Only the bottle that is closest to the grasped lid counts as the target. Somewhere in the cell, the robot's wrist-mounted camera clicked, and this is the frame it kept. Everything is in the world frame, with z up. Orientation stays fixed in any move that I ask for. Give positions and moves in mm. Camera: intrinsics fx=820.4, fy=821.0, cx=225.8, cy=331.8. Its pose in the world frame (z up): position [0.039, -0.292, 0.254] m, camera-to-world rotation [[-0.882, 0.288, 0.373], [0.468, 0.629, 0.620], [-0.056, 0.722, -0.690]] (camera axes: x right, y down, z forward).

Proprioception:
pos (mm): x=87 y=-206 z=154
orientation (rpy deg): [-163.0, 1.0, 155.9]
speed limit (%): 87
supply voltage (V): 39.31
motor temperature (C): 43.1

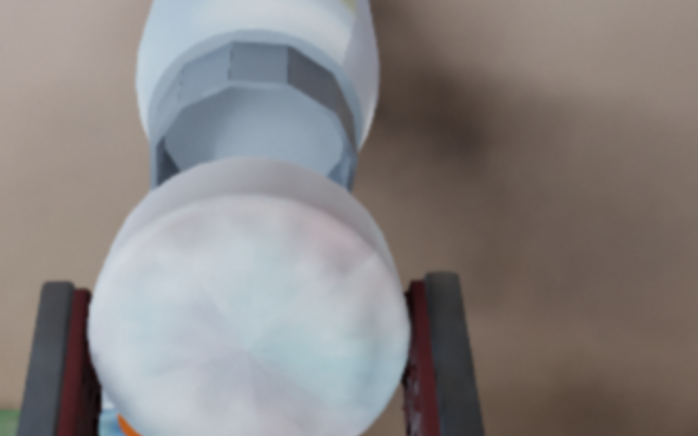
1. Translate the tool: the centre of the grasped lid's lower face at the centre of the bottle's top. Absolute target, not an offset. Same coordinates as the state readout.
x=89 y=-204 z=114
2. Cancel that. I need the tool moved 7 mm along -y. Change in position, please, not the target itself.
x=0 y=-7 z=0
